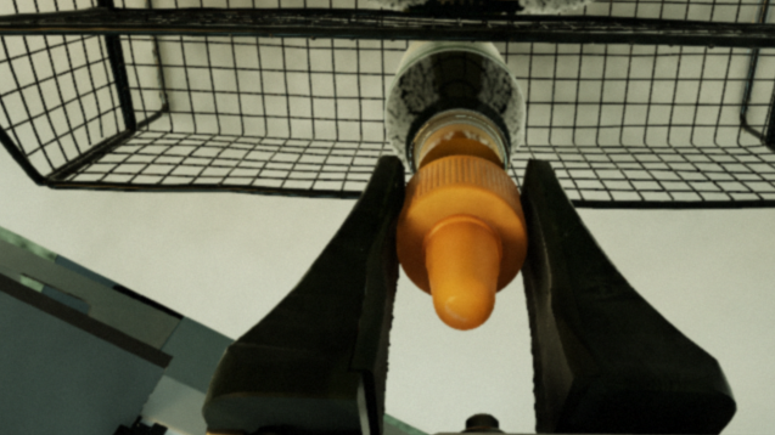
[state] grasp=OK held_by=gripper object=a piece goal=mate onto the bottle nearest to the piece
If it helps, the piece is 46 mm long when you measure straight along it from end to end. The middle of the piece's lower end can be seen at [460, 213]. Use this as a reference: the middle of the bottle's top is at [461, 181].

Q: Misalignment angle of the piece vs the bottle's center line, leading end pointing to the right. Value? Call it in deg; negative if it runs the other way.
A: 1
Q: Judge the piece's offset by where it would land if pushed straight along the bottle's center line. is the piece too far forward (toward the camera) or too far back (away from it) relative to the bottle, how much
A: too far back, 1.5 mm
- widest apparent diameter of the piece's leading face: 124 px
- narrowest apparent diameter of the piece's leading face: 112 px
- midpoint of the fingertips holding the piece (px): [461, 183]
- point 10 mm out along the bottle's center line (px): [462, 194]
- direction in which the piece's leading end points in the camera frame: [0.01, -0.38, 0.93]
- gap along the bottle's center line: 18.7 mm
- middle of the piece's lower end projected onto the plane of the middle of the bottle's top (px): [458, 186]
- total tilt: 1°
